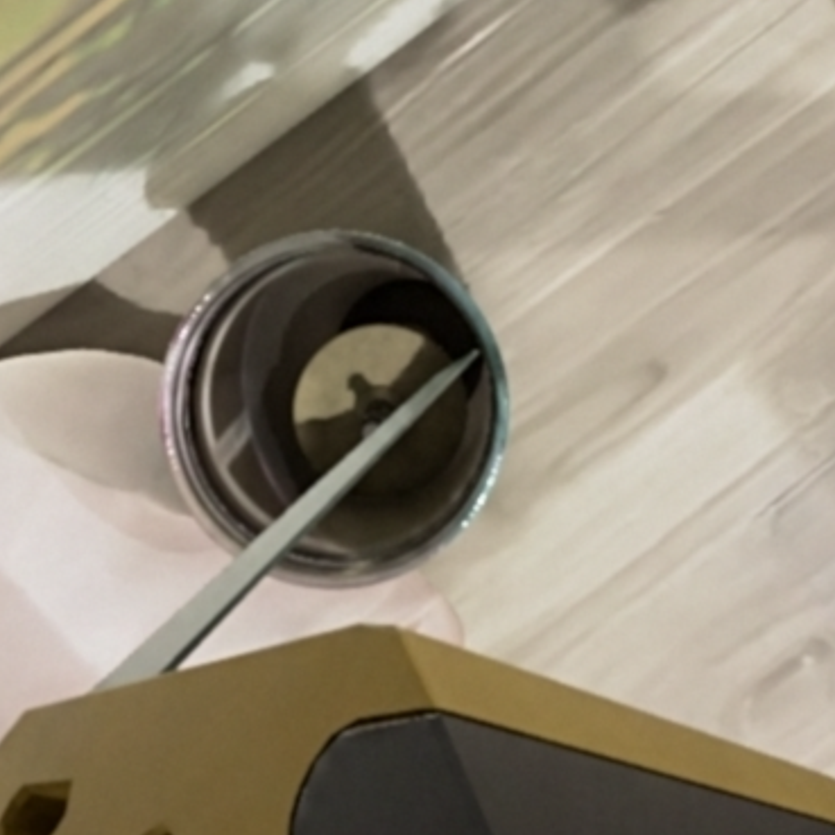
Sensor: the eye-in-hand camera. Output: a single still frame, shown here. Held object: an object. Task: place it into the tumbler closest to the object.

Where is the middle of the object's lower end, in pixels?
[460, 361]
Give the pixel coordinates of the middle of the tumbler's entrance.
[331, 408]
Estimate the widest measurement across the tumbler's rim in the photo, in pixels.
340 px
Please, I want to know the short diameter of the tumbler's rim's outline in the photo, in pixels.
330 px
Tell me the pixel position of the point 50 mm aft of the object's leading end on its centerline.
[437, 383]
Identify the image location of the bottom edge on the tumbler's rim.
[329, 581]
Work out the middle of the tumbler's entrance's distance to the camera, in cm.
33.1 cm
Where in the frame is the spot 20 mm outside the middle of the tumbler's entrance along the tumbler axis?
[315, 419]
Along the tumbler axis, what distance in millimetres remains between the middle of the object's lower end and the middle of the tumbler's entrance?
Can't tell exactly from nearly end-on: about 0 to 34 mm. A side view would settle it.
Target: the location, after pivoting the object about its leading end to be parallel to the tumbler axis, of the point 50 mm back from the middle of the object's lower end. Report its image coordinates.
[440, 382]
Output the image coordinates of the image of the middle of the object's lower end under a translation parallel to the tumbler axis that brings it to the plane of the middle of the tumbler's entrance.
[462, 360]
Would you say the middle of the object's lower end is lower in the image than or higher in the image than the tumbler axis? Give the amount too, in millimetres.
Higher, 12.7 mm
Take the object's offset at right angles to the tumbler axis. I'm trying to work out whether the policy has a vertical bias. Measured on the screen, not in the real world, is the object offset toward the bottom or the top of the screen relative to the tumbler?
Top
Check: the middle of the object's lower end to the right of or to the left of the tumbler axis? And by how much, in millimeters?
Right, 34.2 mm
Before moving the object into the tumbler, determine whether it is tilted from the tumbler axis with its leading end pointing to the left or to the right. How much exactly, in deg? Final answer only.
Right, 1 deg
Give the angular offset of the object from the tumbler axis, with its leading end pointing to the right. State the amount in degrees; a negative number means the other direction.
1
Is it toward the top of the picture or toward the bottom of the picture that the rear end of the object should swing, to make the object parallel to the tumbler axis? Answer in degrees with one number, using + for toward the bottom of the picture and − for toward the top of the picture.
0
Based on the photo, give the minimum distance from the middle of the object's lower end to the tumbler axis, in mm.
36.5 mm
